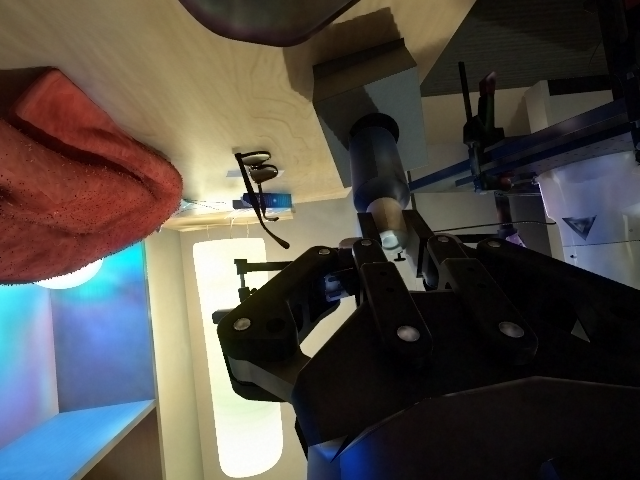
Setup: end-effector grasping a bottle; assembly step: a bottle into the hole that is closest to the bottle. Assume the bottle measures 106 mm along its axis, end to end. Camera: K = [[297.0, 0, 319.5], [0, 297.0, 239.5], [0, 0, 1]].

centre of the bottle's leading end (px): (371, 146)
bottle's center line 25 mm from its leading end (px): (375, 163)
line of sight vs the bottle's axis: 29°
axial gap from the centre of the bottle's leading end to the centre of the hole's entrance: 0.30 cm
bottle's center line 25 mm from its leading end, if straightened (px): (375, 164)
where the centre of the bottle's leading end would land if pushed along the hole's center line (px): (371, 145)
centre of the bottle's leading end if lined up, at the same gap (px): (373, 139)
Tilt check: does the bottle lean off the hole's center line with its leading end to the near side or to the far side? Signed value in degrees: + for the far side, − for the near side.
+1
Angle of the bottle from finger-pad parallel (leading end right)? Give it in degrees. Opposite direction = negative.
0
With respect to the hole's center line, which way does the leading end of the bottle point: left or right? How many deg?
left, 1°
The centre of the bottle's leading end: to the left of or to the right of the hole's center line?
left
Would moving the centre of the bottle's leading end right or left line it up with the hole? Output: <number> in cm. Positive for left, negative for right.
-0.28
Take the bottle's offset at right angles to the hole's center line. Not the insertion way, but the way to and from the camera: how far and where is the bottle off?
5.9 mm too far from the camera
